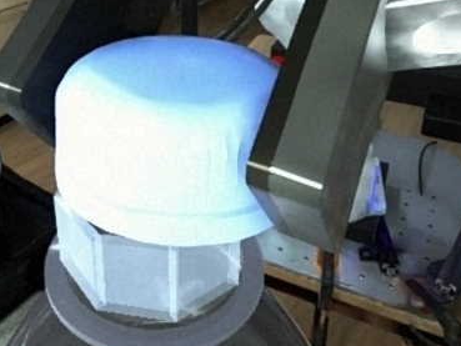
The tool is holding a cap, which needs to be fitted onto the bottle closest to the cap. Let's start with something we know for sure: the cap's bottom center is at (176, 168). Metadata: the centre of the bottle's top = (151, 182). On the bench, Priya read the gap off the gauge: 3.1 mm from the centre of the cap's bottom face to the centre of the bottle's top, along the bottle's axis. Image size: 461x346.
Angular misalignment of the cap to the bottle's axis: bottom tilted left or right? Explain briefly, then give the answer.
Bottom at (176, 168)
10 mm back along its center line: (179, 101)
If it were straight, that would be at (175, 103)
The difference has a component of 4.0 px right
At about 7.75 px/mm, that's 4.0 / 7.75 = 0.5 mm
Its rear end leans asin(0.5 / 10) = 3° that way, so its bottom points left
Final answer: left
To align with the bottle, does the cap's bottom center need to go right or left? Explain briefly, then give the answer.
Bottom at (176, 168), bottle at (151, 182)
Gap along the axis ≈ 3.1 mm
Pushed straight on, it lands at (176, 187)
Its miss has a component of 24.6 px right
Scale that way ≈ 7.22 px/mm
Offset = 24.6 / 7.22 = 3.4 mm
Final answer: left
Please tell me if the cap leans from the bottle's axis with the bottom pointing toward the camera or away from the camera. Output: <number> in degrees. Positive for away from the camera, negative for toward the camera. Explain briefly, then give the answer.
Bottom at (176, 168)
10 mm back along its center line: (179, 101)
If it were straight, that would be at (175, 103)
The difference has a component of 2.1 px away from the camera
At about 3.71 px/mm, that's 2.1 / 3.71 = 0.6 mm
Its rear end leans asin(0.6 / 10) = 3° that way, so its bottom points toward the camera
Final answer: -3
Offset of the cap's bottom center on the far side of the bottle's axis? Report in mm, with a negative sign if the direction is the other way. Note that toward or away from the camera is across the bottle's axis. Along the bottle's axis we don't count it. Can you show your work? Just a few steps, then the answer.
Bottom at (176, 168), bottle at (151, 182)
Gap along the axis ≈ 3.1 mm
Pushed straight on, it lands at (176, 187)
Its miss has a component of 5.2 px toward the camera
Scale that way ≈ 4.45 px/mm
Offset = 5.2 / 4.45 = 1.2 mm
Final answer: -1.2
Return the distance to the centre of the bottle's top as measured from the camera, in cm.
8.0 cm
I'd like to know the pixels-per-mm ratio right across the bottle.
7.2
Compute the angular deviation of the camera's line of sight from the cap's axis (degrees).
58
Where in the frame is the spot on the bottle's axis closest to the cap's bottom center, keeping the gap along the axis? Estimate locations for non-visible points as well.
(150, 163)
